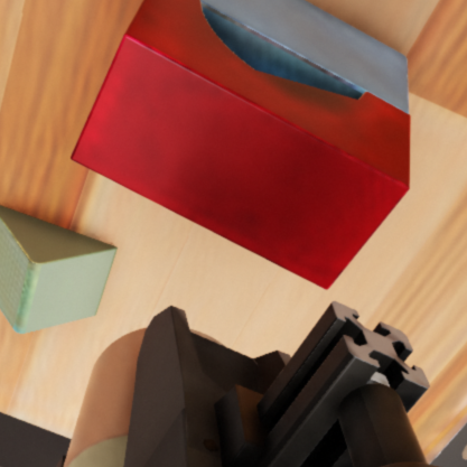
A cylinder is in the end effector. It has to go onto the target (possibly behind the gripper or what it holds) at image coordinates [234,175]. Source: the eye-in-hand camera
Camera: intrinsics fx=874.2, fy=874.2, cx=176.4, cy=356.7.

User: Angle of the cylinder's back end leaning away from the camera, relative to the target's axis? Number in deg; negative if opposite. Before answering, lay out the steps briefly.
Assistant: Leading end at [170, 392]
10 mm back along its center line: [164, 427]
If it were straight, that would be at [159, 433]
The difference has a component of 5.9 px closer to the camera
At about 3.8 px/mm, that's 5.9 / 3.8 = 1.6 mm
Its back end leans asin(1.6 / 10) = 9° that way, so its leading end points farther from the camera
Answer: -9

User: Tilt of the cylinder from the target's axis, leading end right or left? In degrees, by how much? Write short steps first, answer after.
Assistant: Leading end at [170, 392]
10 mm back along its center line: [164, 427]
If it were straight, that would be at [159, 433]
The difference has a component of 3.2 px right
At about 5.84 px/mm, that's 3.2 / 5.84 = 0.5 mm
Its back end leans asin(0.5 / 10) = 3° that way, so its leading end points left
Answer: 3 deg left

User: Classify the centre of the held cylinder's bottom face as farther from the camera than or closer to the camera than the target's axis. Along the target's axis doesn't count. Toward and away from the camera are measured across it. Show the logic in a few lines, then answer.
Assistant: Leading end at [170, 392], target at [234, 175]
Gap along the axis ≈ 38.4 mm
Pushed straight on, it lands at [204, 263]
Its miss has a component of 92.5 px farther from the camera
Scale that way ≈ 4.08 px/mm
Offset = 92.5 / 4.08 = 22.7 mm
Answer: farther

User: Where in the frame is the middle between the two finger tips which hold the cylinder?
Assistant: [154, 419]

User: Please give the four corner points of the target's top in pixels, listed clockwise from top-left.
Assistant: [123, 35], [411, 187], [328, 292], [68, 163]

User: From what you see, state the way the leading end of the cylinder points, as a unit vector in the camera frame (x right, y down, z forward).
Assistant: [0.10, -0.58, 0.81]

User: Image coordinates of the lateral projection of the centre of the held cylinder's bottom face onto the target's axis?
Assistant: [203, 301]
